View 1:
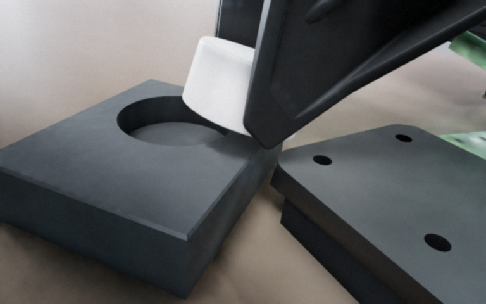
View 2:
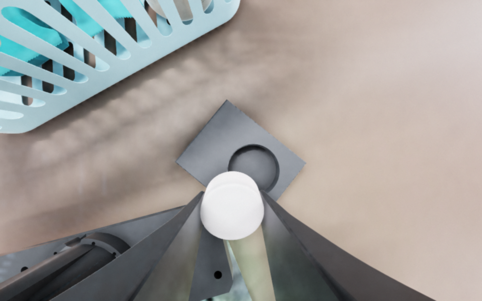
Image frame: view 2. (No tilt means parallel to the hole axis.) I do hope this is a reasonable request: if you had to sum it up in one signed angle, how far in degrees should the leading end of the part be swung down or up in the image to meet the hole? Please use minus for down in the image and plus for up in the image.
-16°
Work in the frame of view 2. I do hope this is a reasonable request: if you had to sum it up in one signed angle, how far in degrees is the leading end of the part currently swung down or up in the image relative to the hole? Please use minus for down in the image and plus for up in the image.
+16°
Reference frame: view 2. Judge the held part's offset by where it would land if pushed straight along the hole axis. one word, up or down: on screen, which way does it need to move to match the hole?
up
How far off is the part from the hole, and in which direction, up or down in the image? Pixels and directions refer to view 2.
18 mm down
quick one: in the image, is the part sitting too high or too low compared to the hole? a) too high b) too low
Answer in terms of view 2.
b
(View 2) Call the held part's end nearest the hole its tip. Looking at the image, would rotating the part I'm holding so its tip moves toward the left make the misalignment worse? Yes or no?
Yes
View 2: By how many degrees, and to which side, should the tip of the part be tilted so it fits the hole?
3° to the right
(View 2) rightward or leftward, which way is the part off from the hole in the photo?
leftward
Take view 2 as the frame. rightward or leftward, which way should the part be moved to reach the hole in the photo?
rightward
